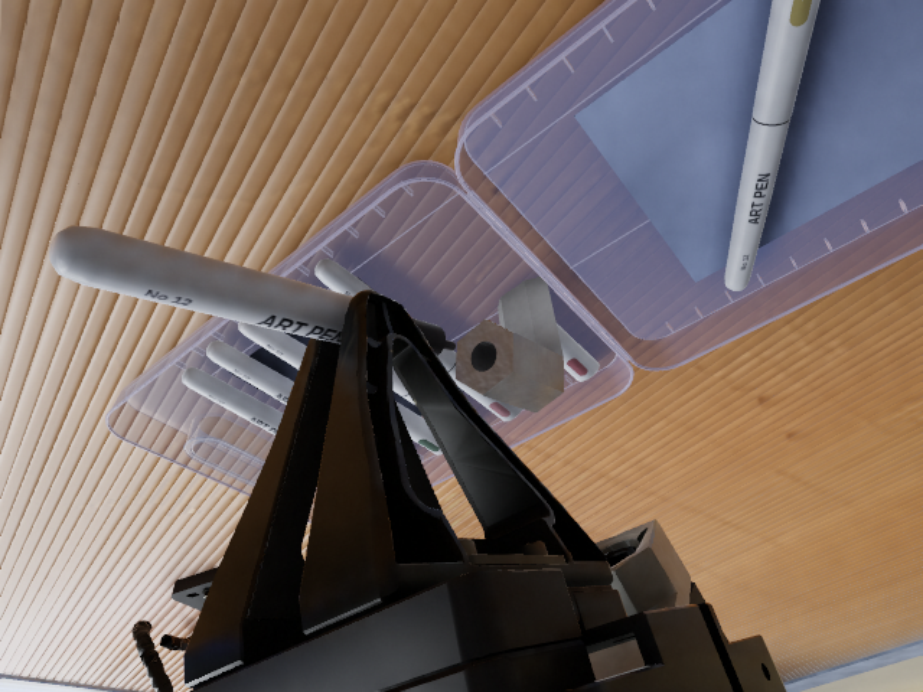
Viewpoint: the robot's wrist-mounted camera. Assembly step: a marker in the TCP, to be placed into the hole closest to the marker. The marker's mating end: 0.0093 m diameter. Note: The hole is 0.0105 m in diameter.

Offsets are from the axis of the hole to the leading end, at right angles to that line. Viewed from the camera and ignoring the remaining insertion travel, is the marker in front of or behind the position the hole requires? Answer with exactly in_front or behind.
in_front
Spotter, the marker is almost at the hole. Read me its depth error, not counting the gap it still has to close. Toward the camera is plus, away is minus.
+12 mm
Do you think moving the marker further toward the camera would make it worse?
Yes
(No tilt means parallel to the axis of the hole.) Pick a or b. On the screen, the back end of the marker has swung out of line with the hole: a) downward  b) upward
a
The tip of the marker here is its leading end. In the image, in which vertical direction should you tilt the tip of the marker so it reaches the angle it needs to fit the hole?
Down
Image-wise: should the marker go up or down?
Up
